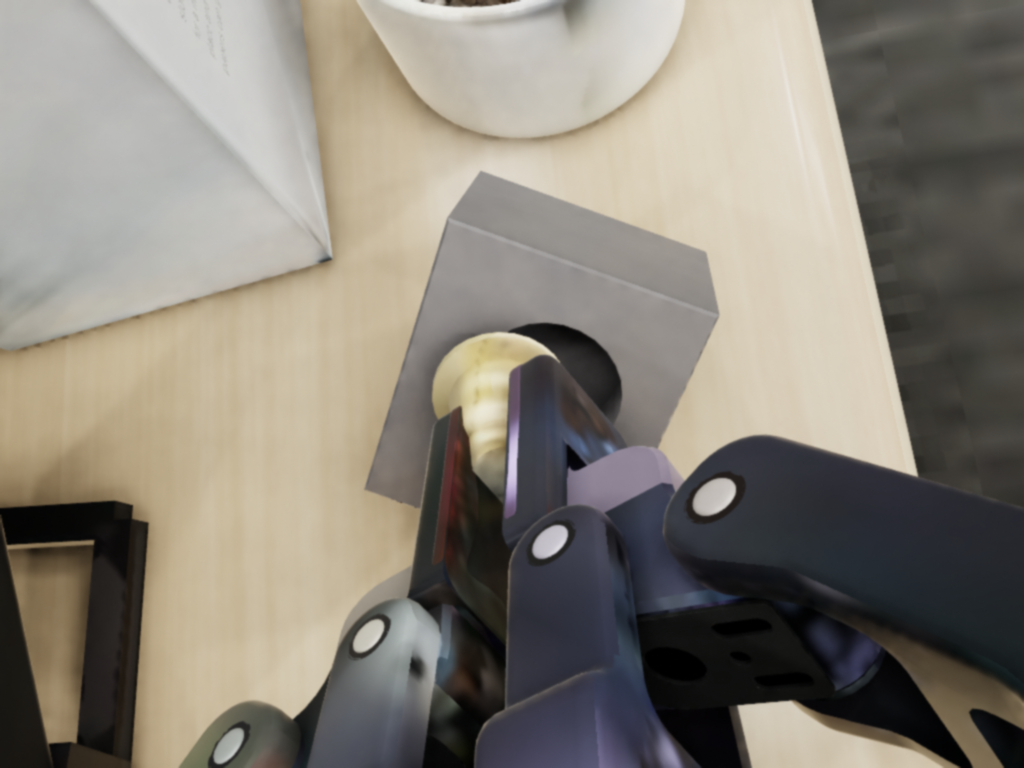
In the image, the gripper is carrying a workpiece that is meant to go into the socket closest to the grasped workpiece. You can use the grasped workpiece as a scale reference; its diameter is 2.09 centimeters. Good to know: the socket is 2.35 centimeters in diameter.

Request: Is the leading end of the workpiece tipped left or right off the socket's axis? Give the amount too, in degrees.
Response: 9° left
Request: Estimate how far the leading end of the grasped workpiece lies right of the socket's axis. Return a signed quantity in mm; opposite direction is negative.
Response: -6.9
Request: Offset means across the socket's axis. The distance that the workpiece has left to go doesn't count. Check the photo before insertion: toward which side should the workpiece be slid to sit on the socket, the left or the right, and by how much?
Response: The right, 6.9 mm
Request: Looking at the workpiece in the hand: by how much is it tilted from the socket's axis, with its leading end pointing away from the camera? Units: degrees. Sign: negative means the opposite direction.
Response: -4
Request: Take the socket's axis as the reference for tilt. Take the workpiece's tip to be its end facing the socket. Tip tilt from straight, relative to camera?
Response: 4° toward the camera.
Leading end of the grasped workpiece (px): (500, 392)
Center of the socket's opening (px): (546, 393)
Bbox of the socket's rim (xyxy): [472, 322, 622, 458]
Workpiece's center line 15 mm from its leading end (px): (500, 448)
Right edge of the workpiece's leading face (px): (567, 404)
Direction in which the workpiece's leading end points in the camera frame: [-0.01, -0.51, 0.86]
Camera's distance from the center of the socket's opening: 14.8 cm
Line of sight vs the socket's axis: 26°
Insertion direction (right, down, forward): [0.12, -0.42, 0.90]
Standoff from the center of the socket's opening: 3.3 mm
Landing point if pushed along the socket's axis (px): (503, 383)
